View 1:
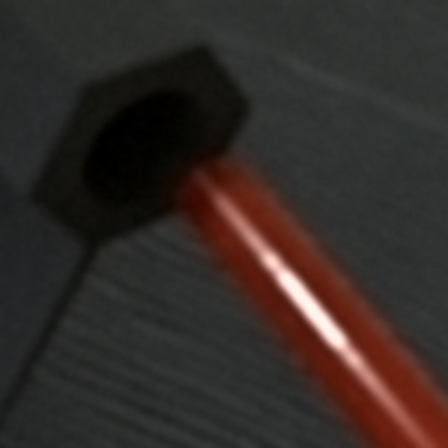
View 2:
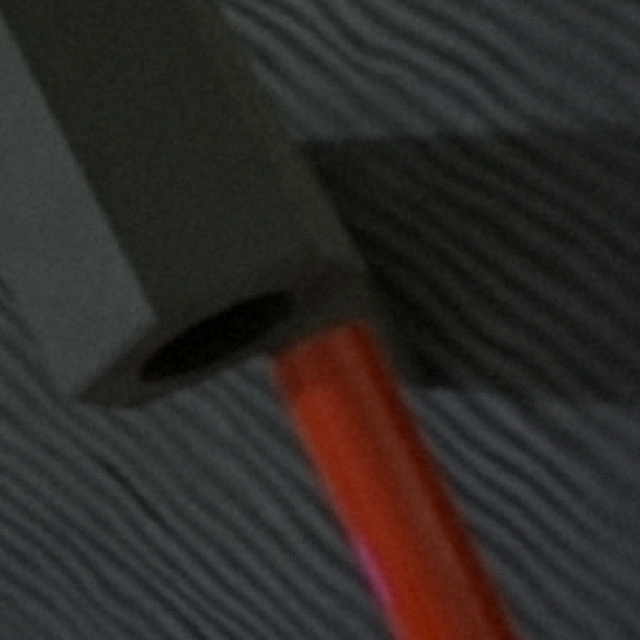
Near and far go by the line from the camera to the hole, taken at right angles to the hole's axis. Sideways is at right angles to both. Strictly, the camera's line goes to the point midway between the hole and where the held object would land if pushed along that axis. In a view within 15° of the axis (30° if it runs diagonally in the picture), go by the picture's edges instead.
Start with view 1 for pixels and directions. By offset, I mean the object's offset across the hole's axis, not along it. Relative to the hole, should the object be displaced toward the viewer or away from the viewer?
Toward the viewer
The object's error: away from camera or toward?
Away from the camera.
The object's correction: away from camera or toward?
Toward the camera.
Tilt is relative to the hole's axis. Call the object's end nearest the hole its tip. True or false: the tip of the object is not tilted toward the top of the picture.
False
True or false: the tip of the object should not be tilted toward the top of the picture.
True
